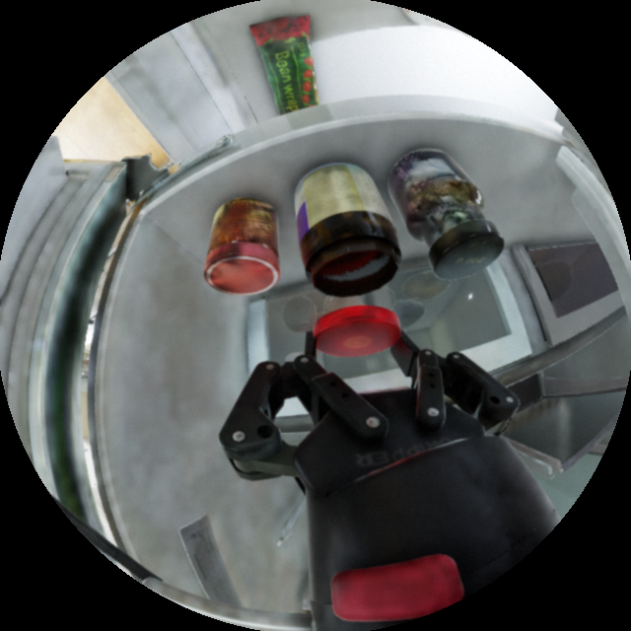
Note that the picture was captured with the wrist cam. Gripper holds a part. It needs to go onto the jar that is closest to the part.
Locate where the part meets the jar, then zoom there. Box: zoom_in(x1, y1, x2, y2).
zoom_in(270, 210, 450, 390)
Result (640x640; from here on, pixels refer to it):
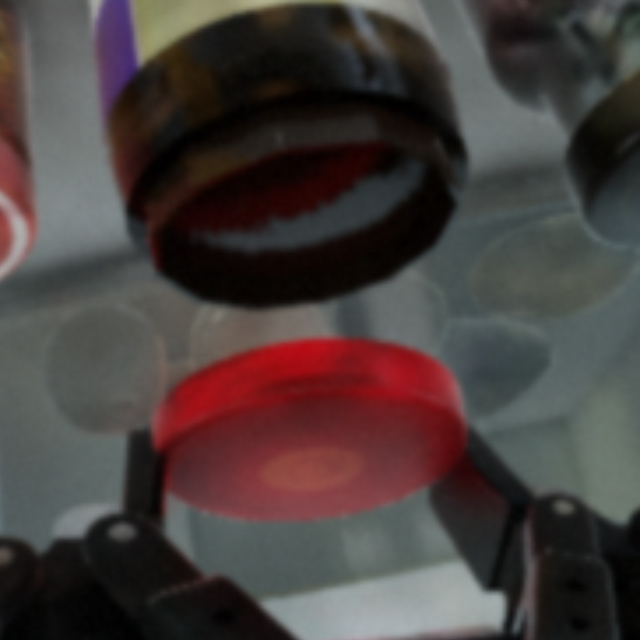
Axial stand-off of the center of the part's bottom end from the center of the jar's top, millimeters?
23.4 mm
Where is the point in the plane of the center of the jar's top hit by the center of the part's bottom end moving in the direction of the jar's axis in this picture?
(287, 319)
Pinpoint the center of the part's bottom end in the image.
(307, 421)
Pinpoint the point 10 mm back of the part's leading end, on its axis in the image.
(312, 465)
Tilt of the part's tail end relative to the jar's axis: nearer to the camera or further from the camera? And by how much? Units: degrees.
11° nearer
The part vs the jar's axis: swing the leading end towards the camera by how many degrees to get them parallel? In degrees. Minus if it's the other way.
11
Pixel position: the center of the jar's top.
(308, 239)
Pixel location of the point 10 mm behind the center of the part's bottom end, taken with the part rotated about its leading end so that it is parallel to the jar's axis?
(316, 467)
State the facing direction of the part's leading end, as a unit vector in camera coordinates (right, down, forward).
[-0.01, -0.86, 0.51]
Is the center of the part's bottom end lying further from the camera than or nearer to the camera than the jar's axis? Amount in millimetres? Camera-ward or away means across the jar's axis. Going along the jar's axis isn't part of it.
33.2 mm further
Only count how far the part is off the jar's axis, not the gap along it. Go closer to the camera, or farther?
Closer.
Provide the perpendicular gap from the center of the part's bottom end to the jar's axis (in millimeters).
34.0
